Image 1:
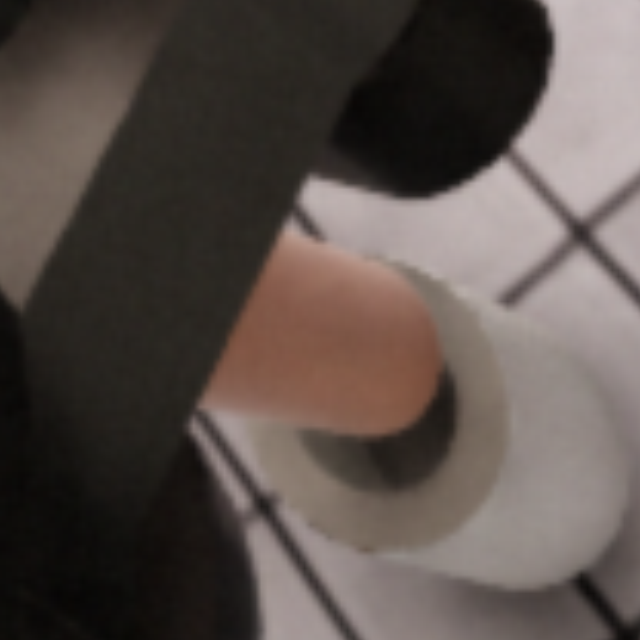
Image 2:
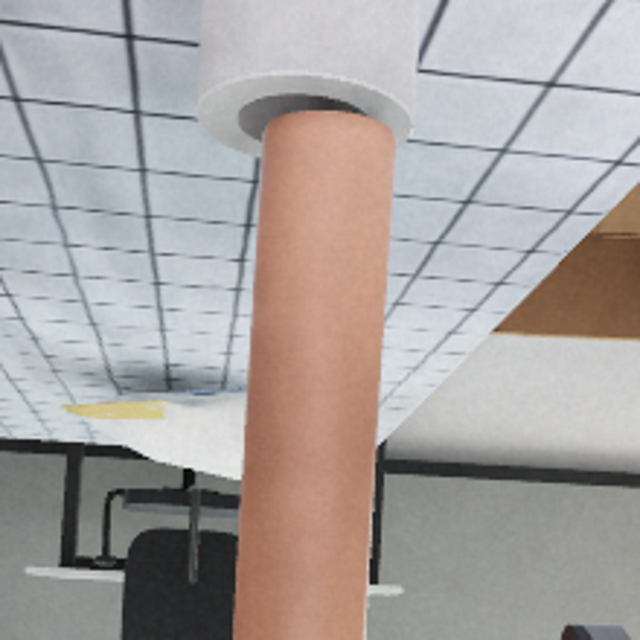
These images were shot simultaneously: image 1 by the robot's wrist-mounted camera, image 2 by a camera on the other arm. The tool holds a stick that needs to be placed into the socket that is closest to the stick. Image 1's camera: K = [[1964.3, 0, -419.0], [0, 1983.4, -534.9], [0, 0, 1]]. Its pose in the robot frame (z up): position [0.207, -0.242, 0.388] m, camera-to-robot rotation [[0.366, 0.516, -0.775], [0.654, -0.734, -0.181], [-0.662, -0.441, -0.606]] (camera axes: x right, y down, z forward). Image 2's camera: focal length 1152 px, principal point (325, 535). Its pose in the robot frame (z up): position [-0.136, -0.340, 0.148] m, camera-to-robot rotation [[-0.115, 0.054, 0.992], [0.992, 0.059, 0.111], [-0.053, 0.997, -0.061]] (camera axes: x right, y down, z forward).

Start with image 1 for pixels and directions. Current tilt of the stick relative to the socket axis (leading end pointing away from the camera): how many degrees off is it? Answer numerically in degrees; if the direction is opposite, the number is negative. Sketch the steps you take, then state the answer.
If it were straight, the stick would be seen about 24° from end-on
It's seen about 19° from end-on
Its tail end leans 24 - 19 = 5° toward the camera, so its leading end points away from the camera
Answer: 5
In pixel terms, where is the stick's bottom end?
(360, 345)
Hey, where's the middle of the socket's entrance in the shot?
(369, 397)
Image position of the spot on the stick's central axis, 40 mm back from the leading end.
(263, 318)
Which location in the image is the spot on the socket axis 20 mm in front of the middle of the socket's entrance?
(314, 377)
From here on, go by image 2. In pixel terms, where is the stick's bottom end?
(330, 129)
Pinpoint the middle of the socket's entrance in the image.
(304, 124)
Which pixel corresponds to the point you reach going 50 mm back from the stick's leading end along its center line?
(315, 387)
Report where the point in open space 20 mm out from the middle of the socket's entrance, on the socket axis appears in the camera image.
(299, 222)
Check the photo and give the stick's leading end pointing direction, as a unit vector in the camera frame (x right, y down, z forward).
[0.06, -1.00, -0.03]
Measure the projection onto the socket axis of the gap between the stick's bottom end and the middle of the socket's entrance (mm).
2.8 mm
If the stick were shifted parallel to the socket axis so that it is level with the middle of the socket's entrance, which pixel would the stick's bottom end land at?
(330, 115)
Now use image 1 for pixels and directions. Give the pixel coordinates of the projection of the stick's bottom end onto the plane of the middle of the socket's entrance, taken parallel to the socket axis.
(367, 348)
